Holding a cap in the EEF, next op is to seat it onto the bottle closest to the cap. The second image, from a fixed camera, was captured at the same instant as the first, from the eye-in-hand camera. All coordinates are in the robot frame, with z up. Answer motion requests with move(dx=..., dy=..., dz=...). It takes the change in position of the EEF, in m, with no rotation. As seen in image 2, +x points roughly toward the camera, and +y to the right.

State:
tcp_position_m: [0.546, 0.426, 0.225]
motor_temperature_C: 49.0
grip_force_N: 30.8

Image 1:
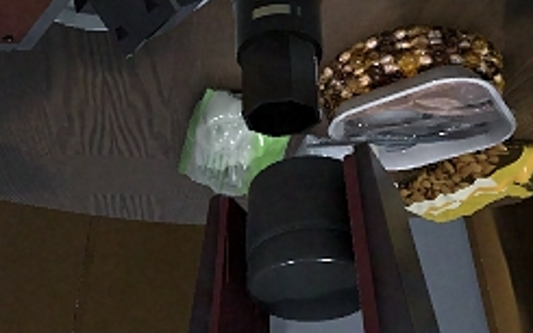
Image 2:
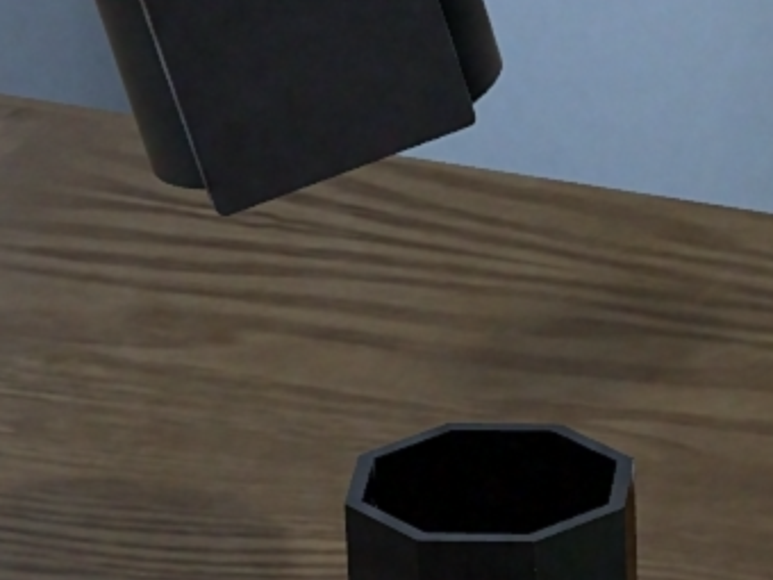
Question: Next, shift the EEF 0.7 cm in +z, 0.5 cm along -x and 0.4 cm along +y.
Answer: move(dx=-0.005, dy=0.004, dz=0.007)

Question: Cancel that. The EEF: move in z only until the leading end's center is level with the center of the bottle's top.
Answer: move(dx=0.000, dy=0.000, dz=-0.031)
